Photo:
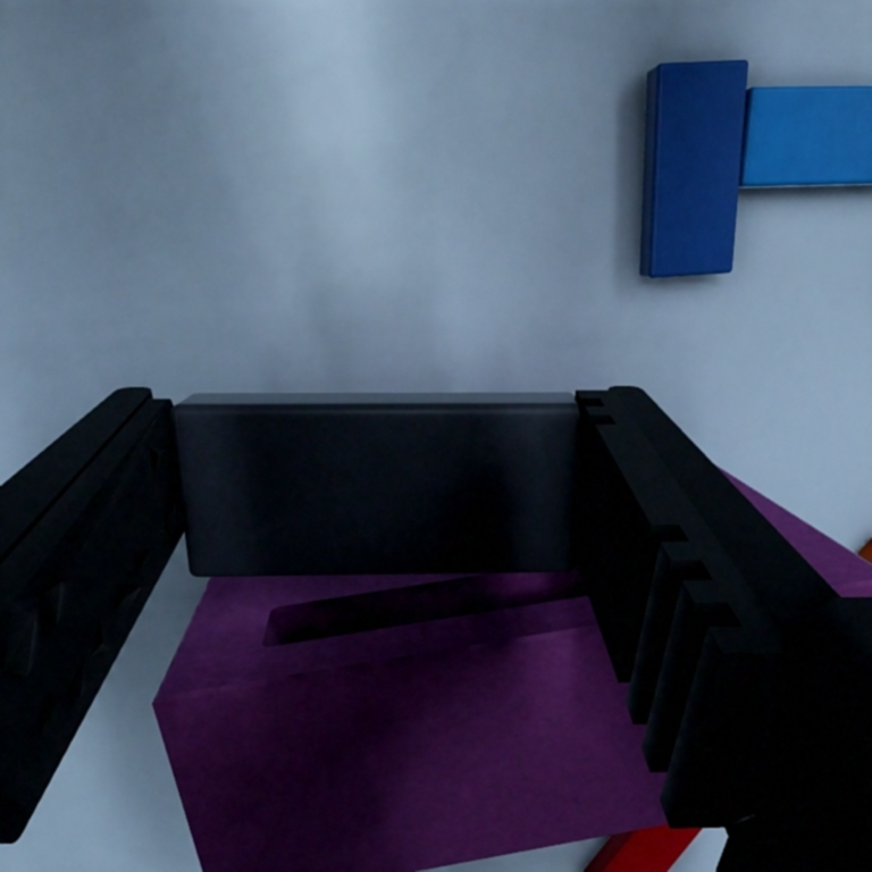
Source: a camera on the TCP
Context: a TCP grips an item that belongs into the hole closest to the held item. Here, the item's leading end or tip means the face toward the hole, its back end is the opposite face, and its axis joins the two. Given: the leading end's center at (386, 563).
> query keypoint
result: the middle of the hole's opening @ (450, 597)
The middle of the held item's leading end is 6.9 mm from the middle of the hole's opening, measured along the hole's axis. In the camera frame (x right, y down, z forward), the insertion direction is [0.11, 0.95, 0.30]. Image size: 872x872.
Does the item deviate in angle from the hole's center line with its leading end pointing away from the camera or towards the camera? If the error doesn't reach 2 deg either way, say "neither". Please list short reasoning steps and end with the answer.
If it were straight, the item would be seen about 62° from end-on
It's seen about 62° from end-on
Its back end leans 62 - 62 = 0°
Final answer: neither
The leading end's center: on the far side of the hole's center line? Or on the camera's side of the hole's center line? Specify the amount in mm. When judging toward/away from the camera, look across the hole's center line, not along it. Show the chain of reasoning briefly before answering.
Leading end at (386, 563), hole at (450, 597)
Gap along the axis ≈ 6.9 mm
Pushed straight in, it lands at (393, 614)
Its miss has a component of 8.5 px towards the camera
Scale that way ≈ 4.58 px/mm
Offset = 8.5 / 4.58 = 1.9 mm
Final answer: 1.9 mm to the camera's side
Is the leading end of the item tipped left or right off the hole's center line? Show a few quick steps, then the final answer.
Leading end at (386, 563)
10 mm back along its center line: (384, 482)
If it were straight, that would be at (373, 483)
The difference has a component of 10.8 px right
At about 9.06 px/mm, that's 10.8 / 9.06 = 1.2 mm
Its back end leans asin(1.2 / 10) = 7° that way, so its leading end points left
Final answer: Left
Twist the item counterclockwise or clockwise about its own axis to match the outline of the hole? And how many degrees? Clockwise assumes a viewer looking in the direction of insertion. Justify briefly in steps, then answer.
Across its leading end, its midline runs from (197, 565) to (570, 560)
Matched to the hole, that would run from (193, 572) to (567, 554)
So it's rolled about 4° clockwise
Final answer: 4 deg counterclockwise
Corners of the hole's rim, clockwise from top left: (271, 607), (614, 554), (640, 587), (261, 648)
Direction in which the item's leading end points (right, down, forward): [-0.01, 0.96, 0.29]
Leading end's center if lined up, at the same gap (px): (443, 547)
